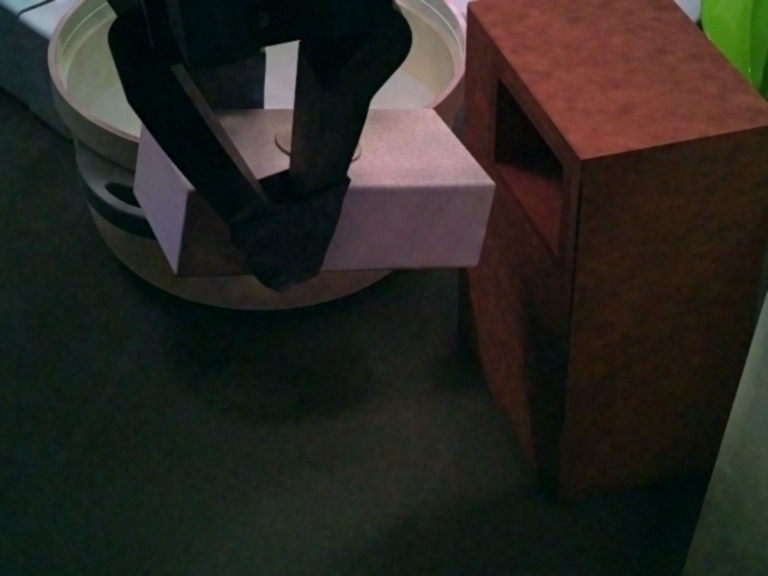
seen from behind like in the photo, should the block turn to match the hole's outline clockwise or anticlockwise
clockwise
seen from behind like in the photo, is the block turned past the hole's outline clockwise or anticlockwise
anticlockwise
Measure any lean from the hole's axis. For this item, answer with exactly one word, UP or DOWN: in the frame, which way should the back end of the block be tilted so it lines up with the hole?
DOWN
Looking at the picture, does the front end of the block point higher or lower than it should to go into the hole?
lower
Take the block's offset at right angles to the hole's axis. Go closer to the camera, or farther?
Closer.
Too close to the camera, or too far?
Too far.
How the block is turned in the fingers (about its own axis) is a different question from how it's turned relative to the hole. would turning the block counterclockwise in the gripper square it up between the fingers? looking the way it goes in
no
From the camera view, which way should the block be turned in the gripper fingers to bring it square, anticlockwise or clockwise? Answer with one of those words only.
clockwise
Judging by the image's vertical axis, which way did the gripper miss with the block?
Down
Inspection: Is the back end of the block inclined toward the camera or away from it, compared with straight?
The back end is inclined 9° toward the camera.
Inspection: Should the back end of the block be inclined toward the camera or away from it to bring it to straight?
The back end should be inclined 9° away from the camera.
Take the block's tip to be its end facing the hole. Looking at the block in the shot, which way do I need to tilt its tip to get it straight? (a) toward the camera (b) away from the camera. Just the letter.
a
